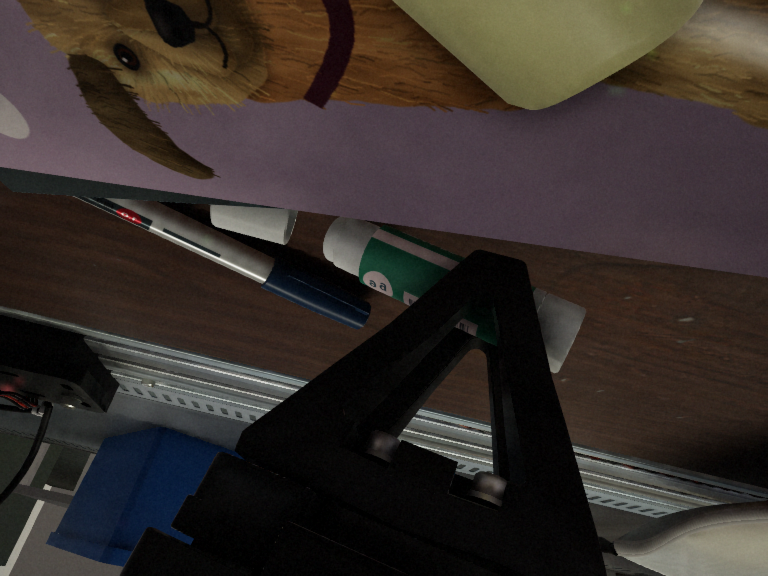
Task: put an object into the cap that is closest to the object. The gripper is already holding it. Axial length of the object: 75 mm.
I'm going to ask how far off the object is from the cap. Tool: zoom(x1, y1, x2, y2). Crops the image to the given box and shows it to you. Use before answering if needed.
zoom(270, 100, 480, 310)
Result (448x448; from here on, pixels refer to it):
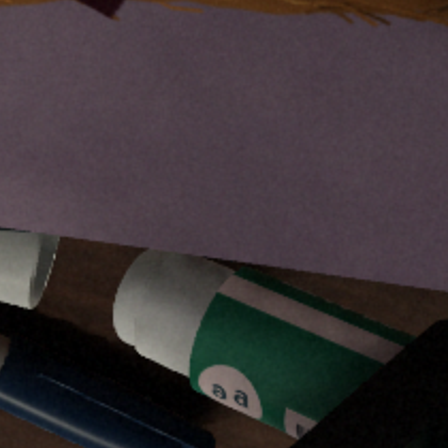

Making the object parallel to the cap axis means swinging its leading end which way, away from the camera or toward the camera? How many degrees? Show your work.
If it were straight, the object would be seen about 88° from end-on
It's seen about 65° from end-on
Its tail end leans 88 - 65 = 23° toward the camera, so its leading end points away from the camera
=> toward, 23°

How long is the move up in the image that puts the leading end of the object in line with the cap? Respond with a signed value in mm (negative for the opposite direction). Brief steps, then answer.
Leading end at [139, 291], cap at [50, 240]
Gap along the axis ≈ 13.1 mm
Pushed straight in, it lands at [51, 268]
Its miss has a component of 27.0 px down in the image
Scale that way ≈ 7.14 px/mm
Offset = 27.0 / 7.14 = 3.8 mm
=> 3.8

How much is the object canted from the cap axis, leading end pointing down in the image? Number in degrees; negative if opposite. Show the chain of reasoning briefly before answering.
Leading end at [139, 291]
30 mm back along its center line: [321, 372]
If it were straight, that would be at [337, 343]
The difference has a component of 29.9 px down in the image
At about 7.05 px/mm, that's 29.9 / 7.05 = 4.2 mm
Its tail end leans asin(4.2 / 30) = 8° that way, so its leading end points up in the image
=> -8

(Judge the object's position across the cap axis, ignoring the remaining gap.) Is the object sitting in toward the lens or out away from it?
out

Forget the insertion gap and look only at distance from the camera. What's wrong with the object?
Too far from the camera.
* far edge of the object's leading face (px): [159, 299]
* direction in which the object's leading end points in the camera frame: [-0.86, -0.40, 0.31]
